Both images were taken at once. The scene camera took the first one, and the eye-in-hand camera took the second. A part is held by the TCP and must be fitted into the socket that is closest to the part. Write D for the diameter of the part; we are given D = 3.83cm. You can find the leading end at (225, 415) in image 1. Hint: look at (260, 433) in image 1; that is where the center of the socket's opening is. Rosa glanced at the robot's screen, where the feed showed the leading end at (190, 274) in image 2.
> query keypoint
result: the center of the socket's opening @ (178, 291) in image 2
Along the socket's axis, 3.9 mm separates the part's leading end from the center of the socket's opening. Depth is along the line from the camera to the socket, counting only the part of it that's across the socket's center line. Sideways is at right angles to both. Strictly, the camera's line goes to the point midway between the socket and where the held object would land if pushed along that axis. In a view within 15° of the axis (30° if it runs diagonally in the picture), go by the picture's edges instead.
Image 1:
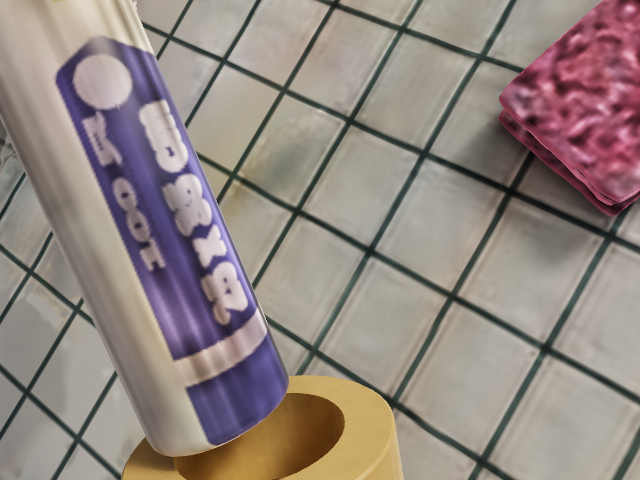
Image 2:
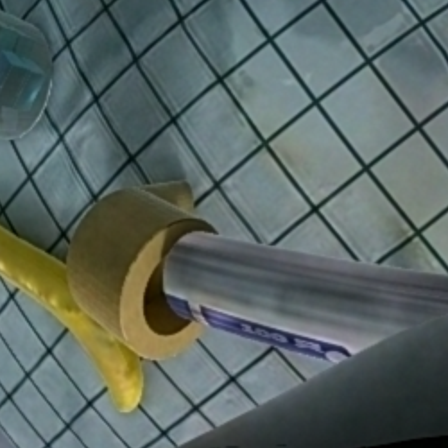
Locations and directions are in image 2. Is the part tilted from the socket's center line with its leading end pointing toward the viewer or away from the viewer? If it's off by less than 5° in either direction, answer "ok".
Away

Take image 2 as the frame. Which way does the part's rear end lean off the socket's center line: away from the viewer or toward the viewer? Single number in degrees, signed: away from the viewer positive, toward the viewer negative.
-7.2

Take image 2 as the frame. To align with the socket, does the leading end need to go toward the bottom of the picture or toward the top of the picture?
Down

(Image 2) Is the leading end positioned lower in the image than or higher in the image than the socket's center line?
Higher

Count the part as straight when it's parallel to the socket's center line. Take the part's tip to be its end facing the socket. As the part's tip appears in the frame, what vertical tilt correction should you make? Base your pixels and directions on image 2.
Tip tilted up

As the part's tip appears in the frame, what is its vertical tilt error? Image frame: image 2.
Tip tilted down
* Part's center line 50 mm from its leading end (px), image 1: (148, 238)
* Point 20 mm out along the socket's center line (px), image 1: (246, 358)
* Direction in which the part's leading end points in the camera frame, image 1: [0.36, 0.92, 0.12]
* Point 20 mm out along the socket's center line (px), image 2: (210, 310)
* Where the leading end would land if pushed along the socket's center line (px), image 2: (184, 270)
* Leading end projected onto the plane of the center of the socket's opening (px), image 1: (228, 429)

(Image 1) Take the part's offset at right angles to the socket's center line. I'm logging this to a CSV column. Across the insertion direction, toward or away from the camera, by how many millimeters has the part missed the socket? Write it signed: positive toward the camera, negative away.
-6.5

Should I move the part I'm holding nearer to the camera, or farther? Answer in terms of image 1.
I should move it nearer.
